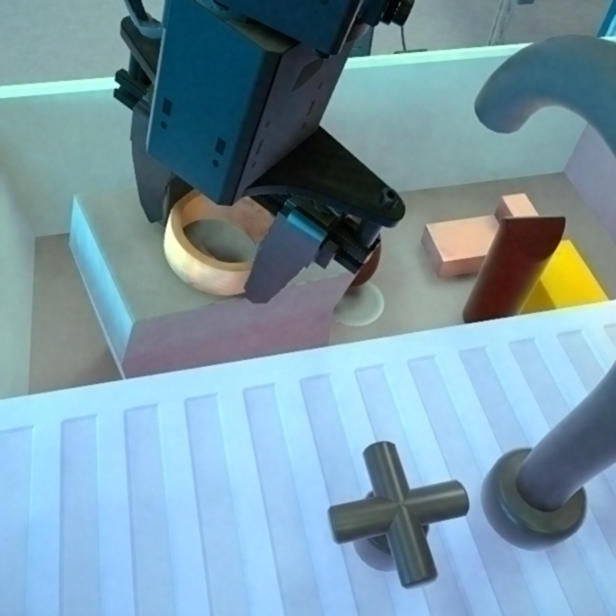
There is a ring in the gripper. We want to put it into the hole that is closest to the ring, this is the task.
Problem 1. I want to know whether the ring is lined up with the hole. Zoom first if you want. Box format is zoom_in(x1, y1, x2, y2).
zoom_in(90, 90, 360, 360)
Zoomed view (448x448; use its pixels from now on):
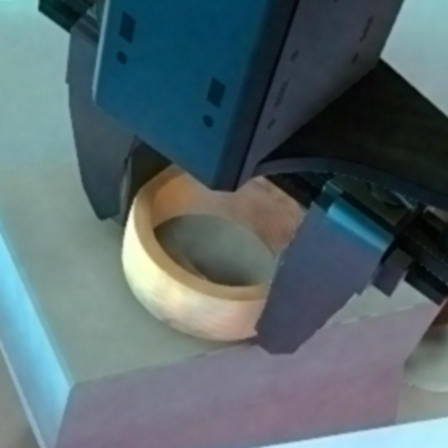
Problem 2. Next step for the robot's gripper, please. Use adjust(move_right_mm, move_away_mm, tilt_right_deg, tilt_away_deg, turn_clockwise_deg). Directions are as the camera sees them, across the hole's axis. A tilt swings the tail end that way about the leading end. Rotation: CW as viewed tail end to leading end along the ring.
adjust(6.9, 17.9, 1, 3, 0)
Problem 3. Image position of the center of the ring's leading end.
(211, 268)
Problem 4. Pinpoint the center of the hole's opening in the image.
(257, 234)
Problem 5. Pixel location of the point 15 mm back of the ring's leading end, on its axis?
(226, 226)
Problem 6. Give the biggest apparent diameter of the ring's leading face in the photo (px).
178 px
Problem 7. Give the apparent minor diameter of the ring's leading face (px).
133 px
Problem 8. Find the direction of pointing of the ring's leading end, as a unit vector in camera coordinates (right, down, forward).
[-0.33, 0.54, 0.77]
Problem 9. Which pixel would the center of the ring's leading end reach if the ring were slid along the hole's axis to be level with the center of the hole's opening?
(209, 273)
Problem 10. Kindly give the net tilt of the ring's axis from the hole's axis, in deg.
3°
